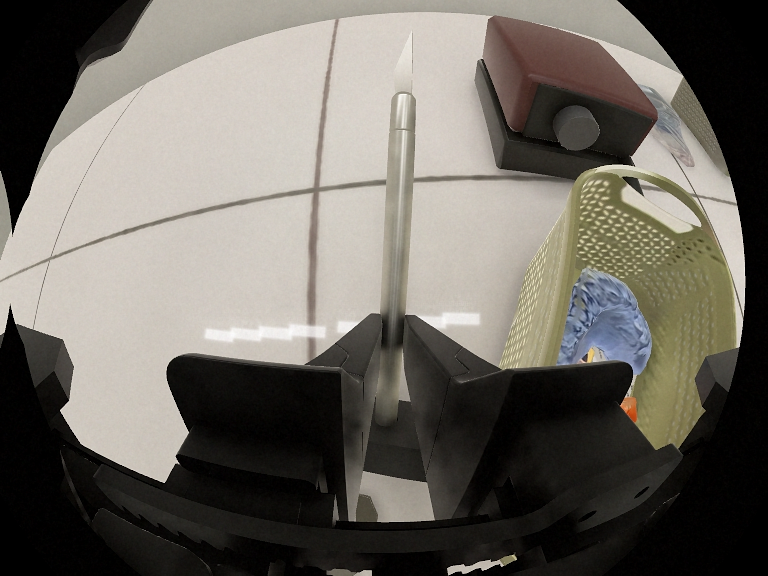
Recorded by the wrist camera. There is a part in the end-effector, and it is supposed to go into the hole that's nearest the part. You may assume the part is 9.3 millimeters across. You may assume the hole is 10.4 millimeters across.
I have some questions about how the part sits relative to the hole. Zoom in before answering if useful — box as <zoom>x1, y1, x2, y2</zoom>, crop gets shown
<zoom>340, 350, 440, 450</zoom>
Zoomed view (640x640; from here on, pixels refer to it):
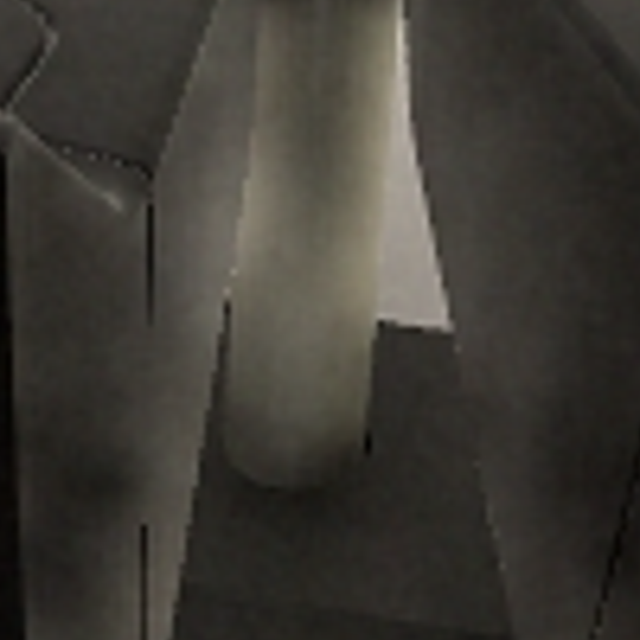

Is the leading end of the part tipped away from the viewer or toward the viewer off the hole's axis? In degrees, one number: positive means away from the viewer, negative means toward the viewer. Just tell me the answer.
1

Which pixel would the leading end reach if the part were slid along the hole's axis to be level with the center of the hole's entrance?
(292, 461)

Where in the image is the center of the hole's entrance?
(294, 438)

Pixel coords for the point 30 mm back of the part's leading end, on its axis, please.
(318, 66)

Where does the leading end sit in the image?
(293, 457)

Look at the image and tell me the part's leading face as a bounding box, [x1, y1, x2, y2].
[224, 417, 361, 499]

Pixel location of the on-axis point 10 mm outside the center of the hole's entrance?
(302, 318)

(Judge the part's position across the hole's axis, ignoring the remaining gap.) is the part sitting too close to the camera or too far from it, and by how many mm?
too close to the camera, 2.8 mm

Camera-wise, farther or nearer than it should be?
Nearer

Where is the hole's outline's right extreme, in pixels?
(371, 442)
